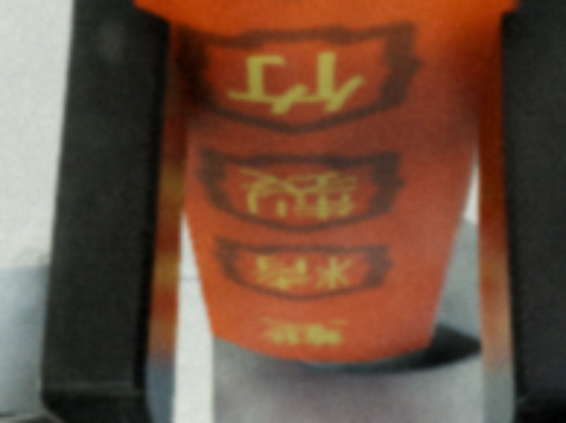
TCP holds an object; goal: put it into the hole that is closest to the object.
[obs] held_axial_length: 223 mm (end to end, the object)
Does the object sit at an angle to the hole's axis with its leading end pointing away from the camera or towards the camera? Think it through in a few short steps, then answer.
If it were straight, the object would be seen about 17° from end-on
It's seen about 13° from end-on
Its back end leans 17 - 13 = 4° towards the camera, so its leading end points away from the camera
=> away
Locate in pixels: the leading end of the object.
(320, 342)
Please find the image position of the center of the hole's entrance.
(376, 343)
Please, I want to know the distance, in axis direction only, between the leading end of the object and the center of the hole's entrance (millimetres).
2.3
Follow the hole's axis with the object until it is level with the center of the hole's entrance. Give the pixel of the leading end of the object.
(320, 347)
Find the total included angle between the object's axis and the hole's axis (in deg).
4
